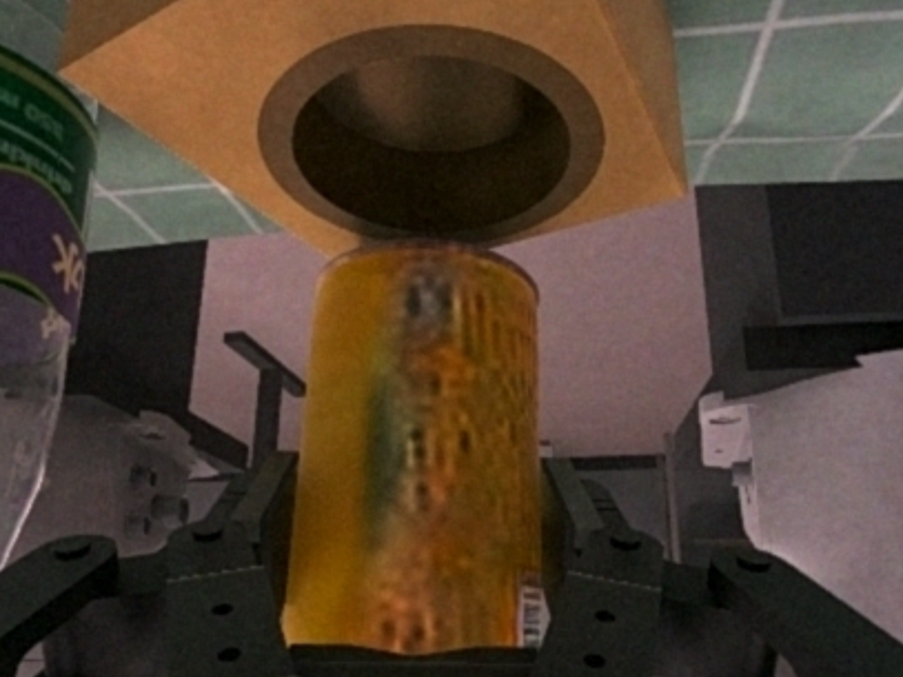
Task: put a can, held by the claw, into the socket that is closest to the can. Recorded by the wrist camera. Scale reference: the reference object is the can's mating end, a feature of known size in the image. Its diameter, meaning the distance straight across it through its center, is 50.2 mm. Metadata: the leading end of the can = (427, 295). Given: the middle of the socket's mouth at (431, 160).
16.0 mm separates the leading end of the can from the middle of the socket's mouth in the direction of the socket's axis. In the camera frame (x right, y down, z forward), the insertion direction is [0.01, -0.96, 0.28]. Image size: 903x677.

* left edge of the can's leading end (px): (315, 291)
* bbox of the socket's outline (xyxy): [292, 55, 570, 232]
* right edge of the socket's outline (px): (568, 164)
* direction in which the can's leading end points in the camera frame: [0.03, -0.96, 0.29]
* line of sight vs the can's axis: 64 degrees
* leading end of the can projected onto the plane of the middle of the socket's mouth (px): (428, 232)

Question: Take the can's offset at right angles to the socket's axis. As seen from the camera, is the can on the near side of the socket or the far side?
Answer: far

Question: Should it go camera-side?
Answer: Yes.

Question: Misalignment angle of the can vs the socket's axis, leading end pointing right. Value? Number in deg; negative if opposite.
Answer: 1

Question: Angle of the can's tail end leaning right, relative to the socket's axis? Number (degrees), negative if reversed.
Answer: -1

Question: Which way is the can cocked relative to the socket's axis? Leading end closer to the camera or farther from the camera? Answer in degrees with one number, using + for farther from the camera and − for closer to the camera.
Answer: 1
